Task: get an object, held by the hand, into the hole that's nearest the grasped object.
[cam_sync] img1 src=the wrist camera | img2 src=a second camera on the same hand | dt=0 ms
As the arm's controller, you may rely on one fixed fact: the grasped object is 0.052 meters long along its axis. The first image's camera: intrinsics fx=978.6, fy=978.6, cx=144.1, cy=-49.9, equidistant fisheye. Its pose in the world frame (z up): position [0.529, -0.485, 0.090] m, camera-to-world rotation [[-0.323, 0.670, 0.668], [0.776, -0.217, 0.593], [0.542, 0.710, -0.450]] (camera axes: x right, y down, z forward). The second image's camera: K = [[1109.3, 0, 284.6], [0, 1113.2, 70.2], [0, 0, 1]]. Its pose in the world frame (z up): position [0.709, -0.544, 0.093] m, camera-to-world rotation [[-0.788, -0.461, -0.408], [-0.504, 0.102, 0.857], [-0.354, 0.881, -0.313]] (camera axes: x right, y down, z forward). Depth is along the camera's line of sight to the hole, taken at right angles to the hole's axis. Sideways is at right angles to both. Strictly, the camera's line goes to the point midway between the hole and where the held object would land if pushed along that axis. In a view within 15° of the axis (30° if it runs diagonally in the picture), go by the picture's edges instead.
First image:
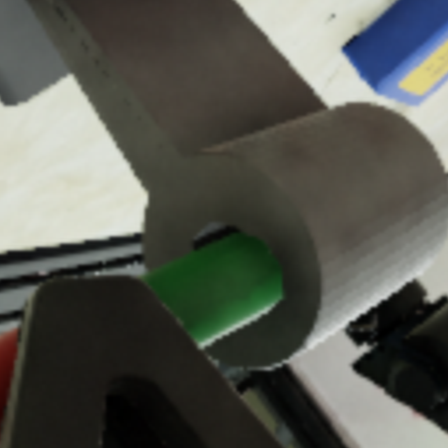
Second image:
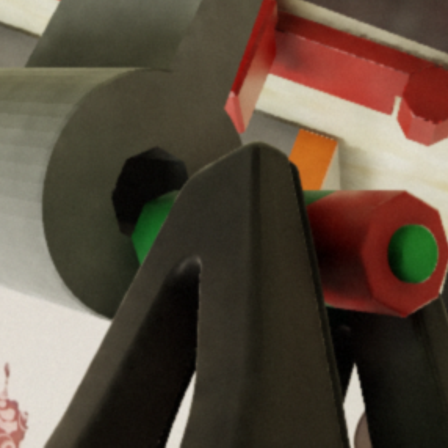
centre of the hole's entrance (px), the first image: (225, 264)
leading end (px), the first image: (254, 270)
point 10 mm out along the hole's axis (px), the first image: (182, 284)
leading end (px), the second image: (171, 236)
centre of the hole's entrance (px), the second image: (153, 196)
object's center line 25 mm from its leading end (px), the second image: (271, 243)
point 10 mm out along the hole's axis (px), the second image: (197, 203)
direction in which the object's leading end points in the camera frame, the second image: [-0.57, 0.09, 0.81]
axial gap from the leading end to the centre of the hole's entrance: 1 mm
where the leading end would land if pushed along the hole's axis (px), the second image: (167, 236)
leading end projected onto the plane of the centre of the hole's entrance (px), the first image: (258, 268)
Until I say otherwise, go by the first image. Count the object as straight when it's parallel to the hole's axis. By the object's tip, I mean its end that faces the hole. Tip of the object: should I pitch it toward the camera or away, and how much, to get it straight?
Away, 9°
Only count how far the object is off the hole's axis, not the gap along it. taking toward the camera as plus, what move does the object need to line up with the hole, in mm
-6 mm
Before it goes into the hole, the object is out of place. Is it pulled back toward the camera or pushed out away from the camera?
Pulled back
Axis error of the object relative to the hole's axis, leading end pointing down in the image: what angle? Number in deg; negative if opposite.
0
